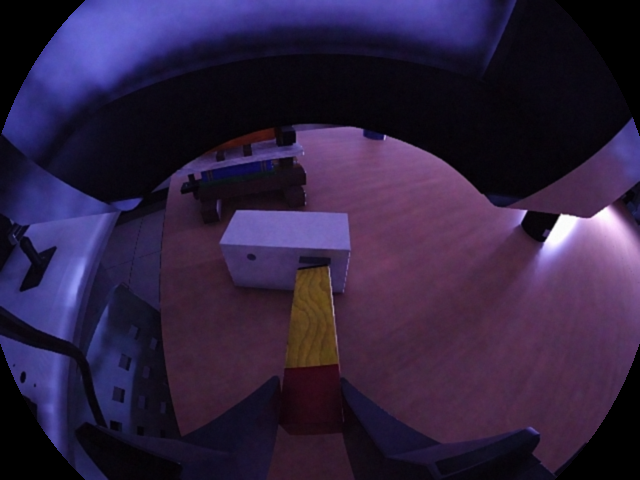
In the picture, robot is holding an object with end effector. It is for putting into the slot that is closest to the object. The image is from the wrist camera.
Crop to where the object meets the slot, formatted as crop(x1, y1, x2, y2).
crop(230, 210, 410, 390)
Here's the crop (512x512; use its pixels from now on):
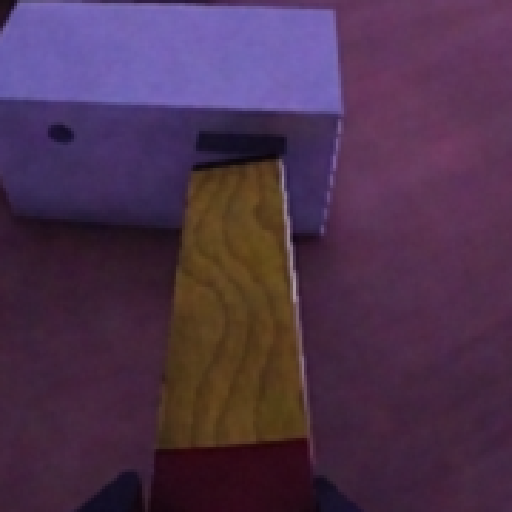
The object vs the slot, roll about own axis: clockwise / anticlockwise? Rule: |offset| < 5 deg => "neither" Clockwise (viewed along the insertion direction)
Anticlockwise
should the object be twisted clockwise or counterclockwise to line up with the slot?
clockwise
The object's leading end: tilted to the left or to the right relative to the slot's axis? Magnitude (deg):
Left, 2.5 deg
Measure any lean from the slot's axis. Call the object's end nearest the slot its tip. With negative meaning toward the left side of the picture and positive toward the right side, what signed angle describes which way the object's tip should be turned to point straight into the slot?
+2.5°
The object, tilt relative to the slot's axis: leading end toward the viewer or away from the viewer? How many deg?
Away, 15.8 deg
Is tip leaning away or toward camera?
away
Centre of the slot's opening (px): (240, 143)
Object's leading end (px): (236, 160)
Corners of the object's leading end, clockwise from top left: (194, 163), (277, 151), (277, 156), (195, 168)
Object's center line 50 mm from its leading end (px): (236, 277)
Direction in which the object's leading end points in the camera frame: [-0.03, -0.44, 0.90]
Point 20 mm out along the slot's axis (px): (236, 196)
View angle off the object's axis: 32.8 deg
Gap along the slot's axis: 7 mm
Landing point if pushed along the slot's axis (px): (237, 142)
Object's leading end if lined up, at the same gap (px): (239, 160)
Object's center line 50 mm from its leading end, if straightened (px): (224, 312)
